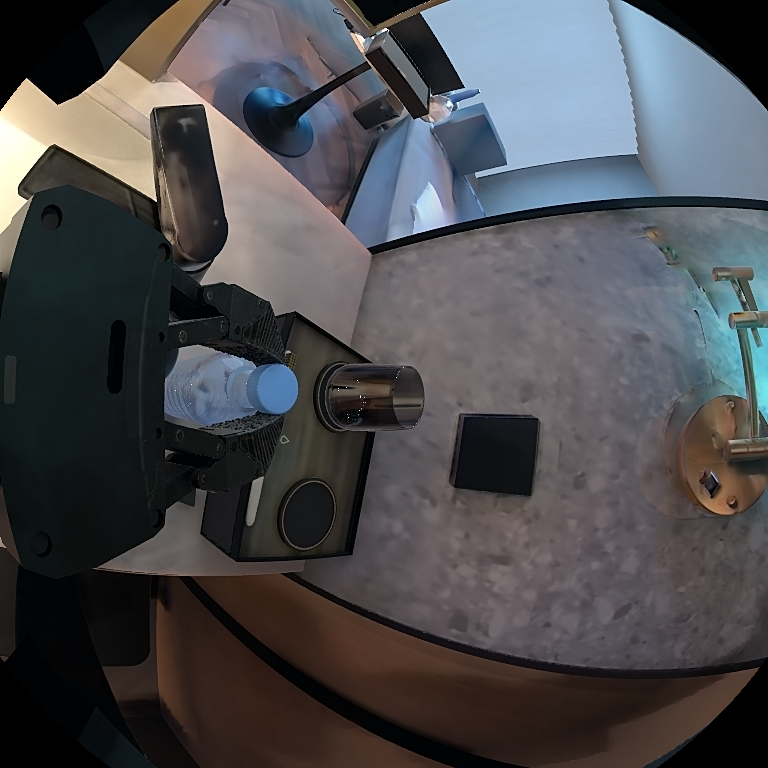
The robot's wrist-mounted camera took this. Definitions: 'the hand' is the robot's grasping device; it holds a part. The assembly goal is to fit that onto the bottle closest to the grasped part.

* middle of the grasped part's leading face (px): (267, 388)
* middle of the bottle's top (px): (254, 389)
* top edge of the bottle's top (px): (254, 369)
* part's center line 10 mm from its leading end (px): (275, 389)
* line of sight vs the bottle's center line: 32.5°
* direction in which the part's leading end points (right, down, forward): [-0.79, 0.00, 0.62]
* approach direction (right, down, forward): [-0.82, 0.02, 0.57]
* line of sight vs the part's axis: 31.3°
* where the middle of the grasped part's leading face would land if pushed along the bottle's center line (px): (254, 389)
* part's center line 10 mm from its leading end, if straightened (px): (276, 388)
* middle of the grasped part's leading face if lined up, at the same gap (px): (267, 388)
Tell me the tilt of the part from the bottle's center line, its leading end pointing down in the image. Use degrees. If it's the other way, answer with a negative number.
-0.8
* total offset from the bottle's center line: 0.3 mm
